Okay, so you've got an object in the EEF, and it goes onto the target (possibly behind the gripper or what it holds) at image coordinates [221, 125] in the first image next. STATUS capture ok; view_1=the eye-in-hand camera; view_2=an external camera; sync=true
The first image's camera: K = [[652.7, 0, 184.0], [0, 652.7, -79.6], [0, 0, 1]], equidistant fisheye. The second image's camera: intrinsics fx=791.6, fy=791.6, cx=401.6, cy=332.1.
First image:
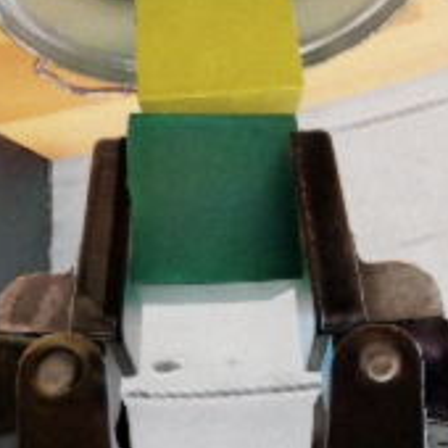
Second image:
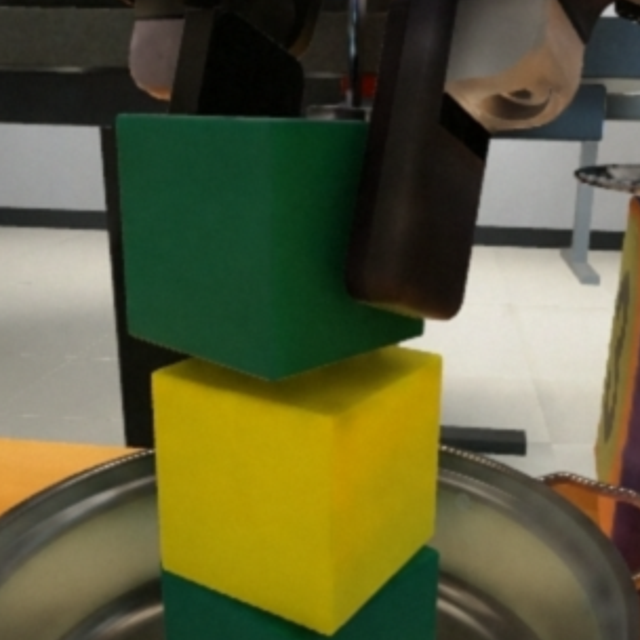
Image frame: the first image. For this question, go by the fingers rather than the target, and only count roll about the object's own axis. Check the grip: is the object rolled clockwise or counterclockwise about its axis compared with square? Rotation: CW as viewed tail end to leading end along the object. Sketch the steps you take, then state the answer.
Across its leading end, its midline runs from [124, 141] to [276, 142]
Square in the fingers, that would run from [124, 146] to [279, 137]
So it's rolled about 11° clockwise
Answer: clockwise

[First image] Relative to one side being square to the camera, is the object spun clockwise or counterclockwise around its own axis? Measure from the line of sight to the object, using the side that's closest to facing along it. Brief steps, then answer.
Across its leading end, its midline runs from [124, 141] to [276, 142]
Square to the camera, that would run from [124, 146] to [279, 137]
So it's rolled about 10° clockwise
Answer: clockwise

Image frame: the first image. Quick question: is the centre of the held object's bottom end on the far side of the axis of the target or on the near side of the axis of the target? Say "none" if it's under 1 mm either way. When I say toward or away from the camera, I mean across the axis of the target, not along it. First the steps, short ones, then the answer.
The first image: leading end at [201, 143], target at [221, 125]
The second image: leading end at [279, 336], target at [304, 361]
Let g be the gap along the axis, d the offset away from the first image's camera, and s the offset to the right in the first image
s ≈ -3.9 mm
In the first image it looks 3.0 mm out along the axis: 0.93 g + 0.36 d + 0.01 s = 3.0
In the second image it looks 3.6 mm out along the axis: 0.95 g - 0.26 d - 0.18 s = 3.6
Solving: g = 3.1 mm, d = 0.3 mm
Answer: none

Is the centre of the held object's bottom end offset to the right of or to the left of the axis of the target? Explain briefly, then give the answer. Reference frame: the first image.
Leading end at [201, 143], target at [221, 125]
Gap along the axis ≈ 3.1 mm
Pushed straight on, it lands at [200, 127]
Its miss has a component of 20.6 px left
Scale that way ≈ 5.29 px/mm
Offset = 20.6 / 5.29 = 3.9 mm
Answer: left

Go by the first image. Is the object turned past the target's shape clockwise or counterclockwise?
clockwise

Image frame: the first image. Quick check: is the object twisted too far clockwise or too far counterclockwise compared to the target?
clockwise
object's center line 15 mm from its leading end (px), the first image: [206, 219]
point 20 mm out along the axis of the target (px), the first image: [229, 227]
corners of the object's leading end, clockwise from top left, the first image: [128, 111], [297, 112], [259, 166], [120, 166]
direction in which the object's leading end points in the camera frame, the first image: [-0.04, -0.76, 0.64]
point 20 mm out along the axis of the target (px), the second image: [303, 216]
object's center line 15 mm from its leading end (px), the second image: [278, 228]
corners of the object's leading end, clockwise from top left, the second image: [125, 336], [284, 302], [426, 336], [272, 385]
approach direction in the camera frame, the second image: [-0.03, 0.96, 0.28]
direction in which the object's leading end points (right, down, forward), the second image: [-0.03, 0.96, 0.26]
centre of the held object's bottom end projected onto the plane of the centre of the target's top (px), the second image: [279, 357]

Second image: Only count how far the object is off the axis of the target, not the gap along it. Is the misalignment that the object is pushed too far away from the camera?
Yes

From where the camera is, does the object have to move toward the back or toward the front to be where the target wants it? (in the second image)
front
